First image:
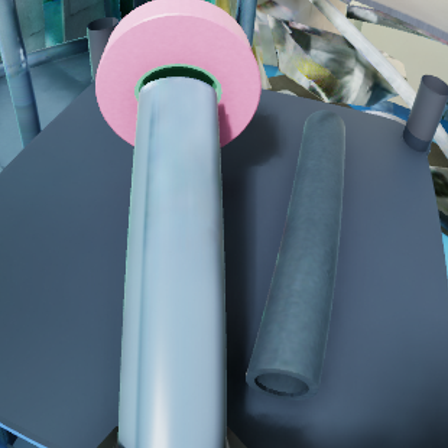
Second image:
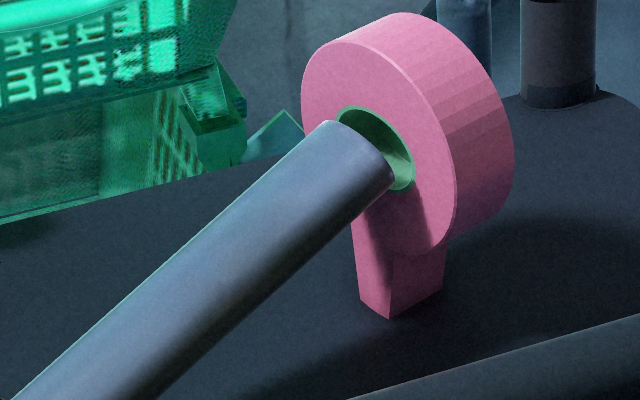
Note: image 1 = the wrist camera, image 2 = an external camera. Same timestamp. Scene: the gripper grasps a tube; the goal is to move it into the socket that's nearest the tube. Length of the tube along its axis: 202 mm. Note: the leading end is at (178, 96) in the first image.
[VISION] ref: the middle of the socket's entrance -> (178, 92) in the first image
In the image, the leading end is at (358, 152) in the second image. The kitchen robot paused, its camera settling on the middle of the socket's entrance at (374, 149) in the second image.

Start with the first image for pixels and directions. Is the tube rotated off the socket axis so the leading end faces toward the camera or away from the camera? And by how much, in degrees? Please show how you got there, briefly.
If it were straight, the tube would be seen about 29° from end-on
It's seen about 48° from end-on
Its back end leans 48 - 29 = 19° away from the camera, so its leading end points toward the camera
Final answer: toward, 19°
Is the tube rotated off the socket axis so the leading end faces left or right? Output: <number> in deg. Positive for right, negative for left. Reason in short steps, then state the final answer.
Leading end at (178, 96)
50 mm back along its center line: (176, 200)
If it were straight, that would be at (177, 171)
The difference has a component of 0.7 px left
At about 2.91 px/mm, that's 0.7 / 2.91 = 0.2 mm
Its back end leans asin(0.2 / 50) = 0° that way
Final answer: 0
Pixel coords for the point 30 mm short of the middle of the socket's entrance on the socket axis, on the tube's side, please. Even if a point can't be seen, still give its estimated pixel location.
(177, 130)
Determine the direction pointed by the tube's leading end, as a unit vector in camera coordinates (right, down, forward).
[0.02, -0.87, 0.49]
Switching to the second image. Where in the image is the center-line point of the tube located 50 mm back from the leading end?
(244, 255)
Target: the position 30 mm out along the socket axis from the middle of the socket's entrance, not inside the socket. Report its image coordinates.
(302, 186)
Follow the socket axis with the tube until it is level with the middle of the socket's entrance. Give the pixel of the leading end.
(373, 144)
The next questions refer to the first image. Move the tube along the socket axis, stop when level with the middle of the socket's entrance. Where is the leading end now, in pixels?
(178, 88)
